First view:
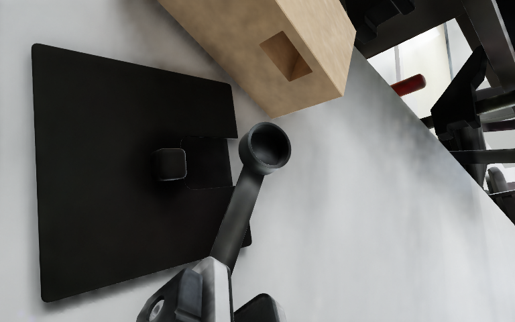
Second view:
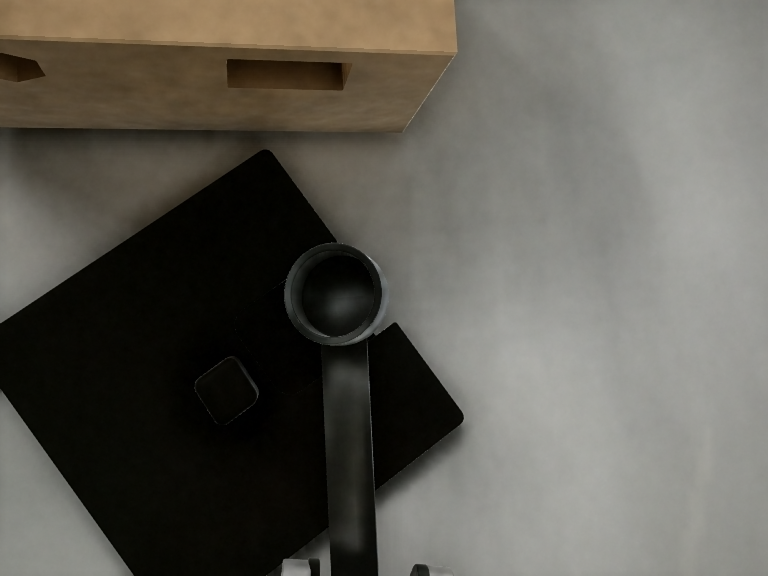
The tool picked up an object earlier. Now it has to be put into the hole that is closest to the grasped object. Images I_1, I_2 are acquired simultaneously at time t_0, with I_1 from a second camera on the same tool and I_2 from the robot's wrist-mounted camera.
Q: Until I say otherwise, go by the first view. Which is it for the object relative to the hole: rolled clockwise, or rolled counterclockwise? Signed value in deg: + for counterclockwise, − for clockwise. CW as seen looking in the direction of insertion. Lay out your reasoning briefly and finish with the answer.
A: Across its leading end, its midline runs from (260, 123) to (281, 135)
Matched to the hole, that would run from (263, 121) to (278, 136)
So it's rolled about 21° counterclockwise
Final answer: 21
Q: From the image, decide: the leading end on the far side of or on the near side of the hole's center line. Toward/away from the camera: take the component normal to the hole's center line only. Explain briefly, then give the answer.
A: The first view: leading end at (271, 129), hole at (286, 58)
The second view: leading end at (334, 246), hole at (288, 75)
Let g be the gap along the axis, d the offset away from the first view's camera, and s the offset to the right in the first view
s ≈ 4.0 mm
In the first view it looks 26.7 mm out along the axis: 0.65 g + 0.76 d - 0.02 s = 26.7
In the second view it looks 31.2 mm out along the axis: 0.92 g + 0.32 d - 0.22 s = 31.2
Solving: g = 32.2 mm, d = 7.7 mm
Final answer: Far side
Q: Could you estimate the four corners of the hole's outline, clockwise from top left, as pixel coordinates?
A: (258, 44), (282, 30), (313, 72), (289, 82)
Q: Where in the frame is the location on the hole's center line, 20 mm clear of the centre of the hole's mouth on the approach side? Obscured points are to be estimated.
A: (274, 91)
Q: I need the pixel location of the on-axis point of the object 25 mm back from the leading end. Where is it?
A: (253, 184)
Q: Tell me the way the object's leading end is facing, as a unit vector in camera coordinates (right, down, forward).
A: [0.28, -0.83, 0.47]
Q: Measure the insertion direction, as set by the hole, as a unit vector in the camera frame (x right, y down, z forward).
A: [0.29, -0.83, 0.48]
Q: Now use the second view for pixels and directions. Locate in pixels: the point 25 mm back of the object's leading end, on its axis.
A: (342, 377)
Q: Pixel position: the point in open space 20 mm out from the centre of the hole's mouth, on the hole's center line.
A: (292, 178)
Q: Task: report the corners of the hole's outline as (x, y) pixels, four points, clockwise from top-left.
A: (226, 58), (353, 63), (342, 90), (227, 87)
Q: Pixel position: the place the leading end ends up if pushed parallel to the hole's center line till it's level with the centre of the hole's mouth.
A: (327, 83)
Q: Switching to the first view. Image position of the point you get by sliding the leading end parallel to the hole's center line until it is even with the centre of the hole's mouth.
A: (290, 74)
